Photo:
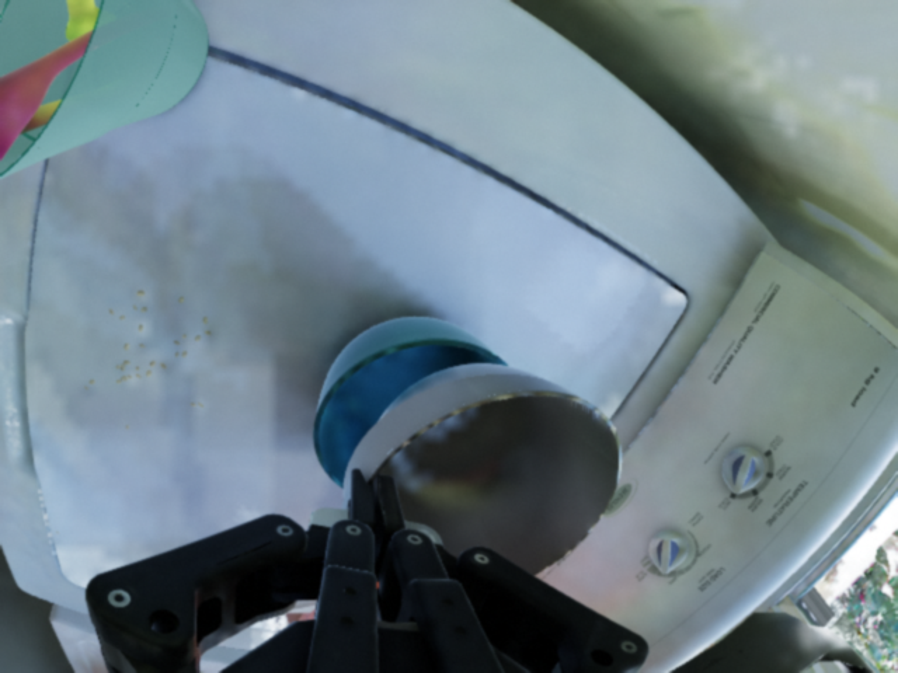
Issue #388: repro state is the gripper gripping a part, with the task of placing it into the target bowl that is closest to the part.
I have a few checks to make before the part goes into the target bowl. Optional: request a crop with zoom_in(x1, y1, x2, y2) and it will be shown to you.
zoom_in(260, 240, 680, 660)
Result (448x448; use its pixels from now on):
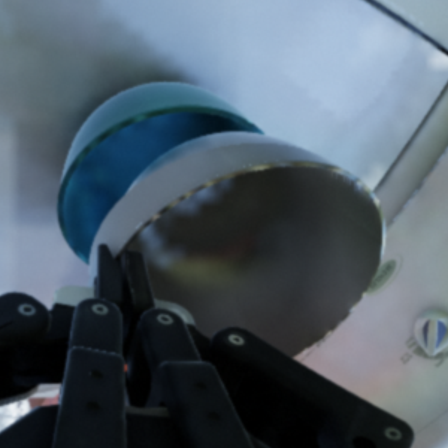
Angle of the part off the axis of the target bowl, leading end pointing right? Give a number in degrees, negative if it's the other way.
-3
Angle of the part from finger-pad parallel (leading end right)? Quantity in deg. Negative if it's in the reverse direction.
-8
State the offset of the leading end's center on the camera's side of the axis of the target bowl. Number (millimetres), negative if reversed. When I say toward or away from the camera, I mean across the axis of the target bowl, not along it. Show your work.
Leading end at [208, 204], target bowl at [174, 207]
Gap along the axis ≈ 15.0 mm
Pushed straight in, it lands at [200, 184]
Its miss has a component of 13.4 px towards the camera
Scale that way ≈ 1.46 px/mm
Offset = 13.4 / 1.46 = 9.2 mm
Final answer: +9.2
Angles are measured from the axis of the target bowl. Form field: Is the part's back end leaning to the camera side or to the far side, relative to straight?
The back end leans 5° to the camera side.
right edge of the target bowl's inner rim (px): [277, 170]
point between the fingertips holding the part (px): [113, 271]
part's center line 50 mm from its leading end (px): [244, 275]
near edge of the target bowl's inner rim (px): [141, 120]
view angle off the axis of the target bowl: 44°
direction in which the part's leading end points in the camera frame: [-0.27, -0.39, 0.88]
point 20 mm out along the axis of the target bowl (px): [183, 235]
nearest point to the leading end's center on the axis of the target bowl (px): [181, 228]
